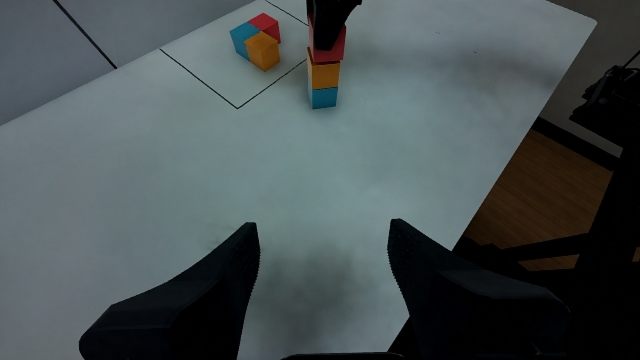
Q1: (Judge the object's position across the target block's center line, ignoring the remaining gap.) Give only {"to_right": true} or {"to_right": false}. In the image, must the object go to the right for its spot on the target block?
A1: {"to_right": false}
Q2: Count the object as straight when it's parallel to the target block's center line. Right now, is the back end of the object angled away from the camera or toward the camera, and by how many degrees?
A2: Away from the camera, 4 degrees
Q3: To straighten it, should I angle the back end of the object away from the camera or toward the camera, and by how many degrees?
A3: Toward the camera, 4 degrees
